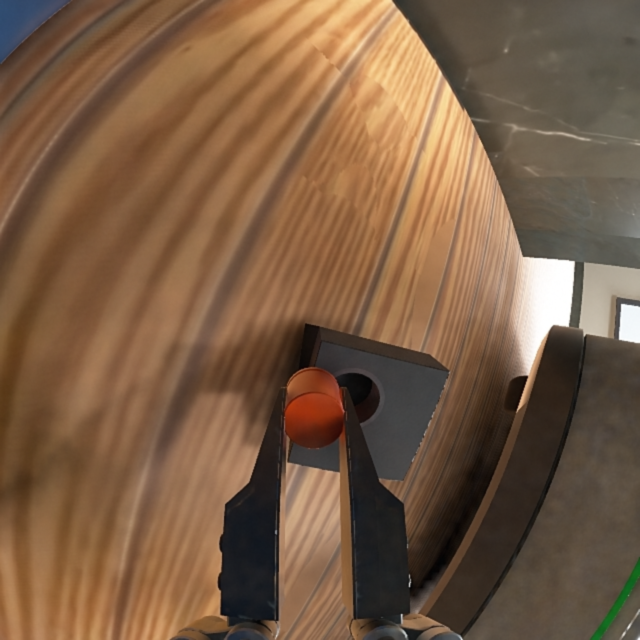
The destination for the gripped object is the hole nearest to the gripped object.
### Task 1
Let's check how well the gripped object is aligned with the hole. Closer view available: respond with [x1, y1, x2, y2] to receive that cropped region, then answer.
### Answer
[230, 300, 430, 500]
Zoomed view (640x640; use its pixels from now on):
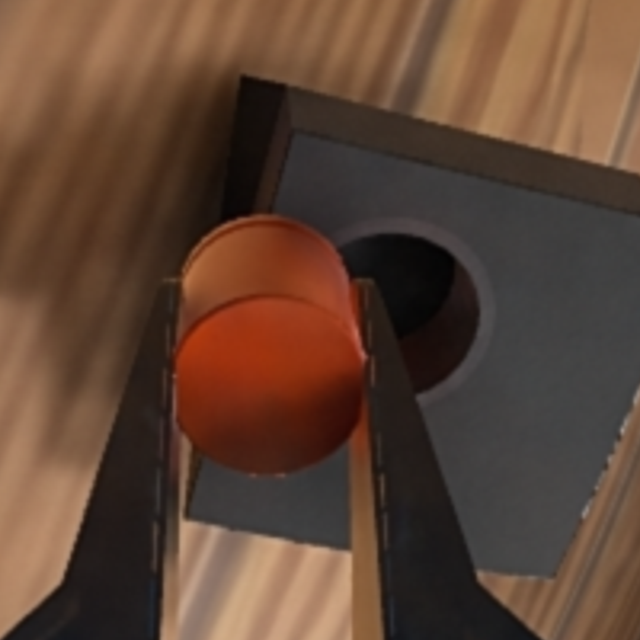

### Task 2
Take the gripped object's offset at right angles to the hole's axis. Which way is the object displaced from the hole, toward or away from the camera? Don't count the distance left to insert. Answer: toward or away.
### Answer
toward

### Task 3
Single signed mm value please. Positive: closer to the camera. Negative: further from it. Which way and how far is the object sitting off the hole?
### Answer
5.2

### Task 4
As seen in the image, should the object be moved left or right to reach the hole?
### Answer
Right

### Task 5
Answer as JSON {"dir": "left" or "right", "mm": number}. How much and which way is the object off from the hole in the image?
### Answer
{"dir": "left", "mm": 12.2}

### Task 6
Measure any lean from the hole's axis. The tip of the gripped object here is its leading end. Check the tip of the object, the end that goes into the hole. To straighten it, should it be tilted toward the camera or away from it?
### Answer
Toward the camera

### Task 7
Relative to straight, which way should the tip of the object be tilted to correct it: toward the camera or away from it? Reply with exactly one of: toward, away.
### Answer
toward

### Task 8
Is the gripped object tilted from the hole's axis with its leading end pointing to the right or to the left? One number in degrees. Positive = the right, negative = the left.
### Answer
-1

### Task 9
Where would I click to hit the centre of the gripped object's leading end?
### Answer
[264, 296]

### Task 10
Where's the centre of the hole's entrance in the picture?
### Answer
[387, 320]

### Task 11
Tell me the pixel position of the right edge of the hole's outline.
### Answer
[479, 305]

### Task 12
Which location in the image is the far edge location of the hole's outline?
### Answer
[397, 401]

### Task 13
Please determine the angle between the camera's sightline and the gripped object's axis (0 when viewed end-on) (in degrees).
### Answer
19°

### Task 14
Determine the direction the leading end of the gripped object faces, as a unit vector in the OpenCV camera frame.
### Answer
[-0.04, -0.09, 1.00]

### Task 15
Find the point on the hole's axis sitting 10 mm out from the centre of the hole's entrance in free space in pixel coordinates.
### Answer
[399, 364]

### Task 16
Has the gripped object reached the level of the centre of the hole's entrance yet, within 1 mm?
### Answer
yes

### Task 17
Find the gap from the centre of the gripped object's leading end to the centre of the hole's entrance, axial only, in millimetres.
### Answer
0.8 mm

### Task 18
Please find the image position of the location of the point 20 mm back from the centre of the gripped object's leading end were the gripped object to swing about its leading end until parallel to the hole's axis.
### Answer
[265, 391]

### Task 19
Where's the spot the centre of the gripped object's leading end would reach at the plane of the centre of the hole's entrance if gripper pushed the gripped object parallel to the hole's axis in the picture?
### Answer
[264, 293]

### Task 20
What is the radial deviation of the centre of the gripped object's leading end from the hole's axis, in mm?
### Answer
13.2 mm
